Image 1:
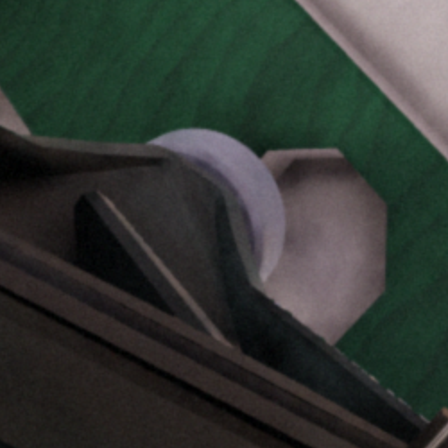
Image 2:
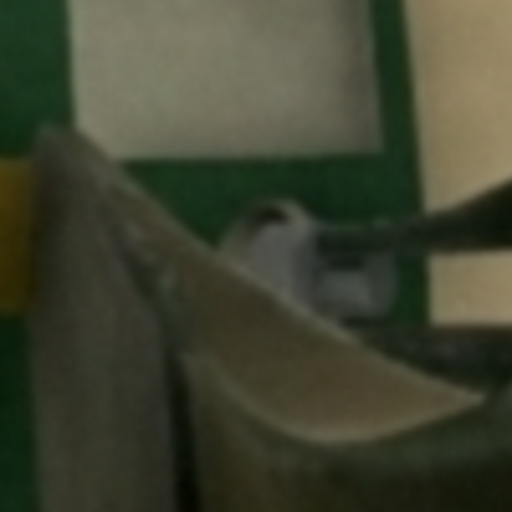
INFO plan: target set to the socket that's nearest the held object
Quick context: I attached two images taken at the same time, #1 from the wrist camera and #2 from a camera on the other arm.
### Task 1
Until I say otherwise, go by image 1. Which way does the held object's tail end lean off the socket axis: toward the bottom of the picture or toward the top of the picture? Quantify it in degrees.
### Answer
18° down
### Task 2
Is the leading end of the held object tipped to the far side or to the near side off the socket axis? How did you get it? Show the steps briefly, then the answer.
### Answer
Leading end at [201, 215]
10 mm back along its center line: [177, 232]
If it were straight, that would be at [162, 205]
The difference has a component of 17.0 px to the near side
At about 5.75 px/mm, that's 17.0 / 5.75 = 3.0 mm
Its tail end leans asin(3.0 / 10) = 17° that way, so its leading end points to the far side
Final answer: far side
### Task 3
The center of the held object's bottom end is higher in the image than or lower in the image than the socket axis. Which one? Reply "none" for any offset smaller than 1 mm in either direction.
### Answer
higher
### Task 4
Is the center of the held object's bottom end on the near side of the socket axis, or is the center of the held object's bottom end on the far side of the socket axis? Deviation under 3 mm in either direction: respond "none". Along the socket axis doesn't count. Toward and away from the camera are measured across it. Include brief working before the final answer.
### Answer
Image 1: leading end at [201, 215], socket at [294, 245]
Image 2: leading end at [273, 282], socket at [278, 264]
Let g be the gap along the axis, d the offset away from image 1's camera, and s the offset downward in image 1
s ≈ -1.4 mm
In image 1 it looks 14.0 mm out along the axis: 0.52 g + 0.86 d + 0.01 s = 14.0
In image 2 it looks -1.5 mm out along the axis: 0.51 g - 0.73 d + 0.45 s = -1.5
Solving: g = 11.6 mm, d = 9.3 mm
Final answer: far side
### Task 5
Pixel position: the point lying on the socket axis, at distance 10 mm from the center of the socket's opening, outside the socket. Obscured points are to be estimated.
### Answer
[258, 237]
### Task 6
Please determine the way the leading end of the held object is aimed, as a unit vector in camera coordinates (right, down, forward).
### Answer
[0.37, -0.07, 0.93]
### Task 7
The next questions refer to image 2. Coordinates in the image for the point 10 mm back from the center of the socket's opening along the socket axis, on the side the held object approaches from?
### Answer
[300, 261]
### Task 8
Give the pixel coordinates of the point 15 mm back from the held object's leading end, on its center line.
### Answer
[330, 282]
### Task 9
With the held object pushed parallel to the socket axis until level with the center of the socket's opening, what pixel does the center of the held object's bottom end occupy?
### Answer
[247, 285]
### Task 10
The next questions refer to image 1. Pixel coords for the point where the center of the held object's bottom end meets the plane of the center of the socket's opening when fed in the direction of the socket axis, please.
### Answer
[244, 224]
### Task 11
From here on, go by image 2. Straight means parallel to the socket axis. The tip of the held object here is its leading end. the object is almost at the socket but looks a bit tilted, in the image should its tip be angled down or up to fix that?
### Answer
its tip should be angled down.
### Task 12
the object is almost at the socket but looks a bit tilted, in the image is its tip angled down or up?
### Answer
its tip is angled up.
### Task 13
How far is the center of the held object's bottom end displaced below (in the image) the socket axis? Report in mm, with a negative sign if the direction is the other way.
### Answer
3.8
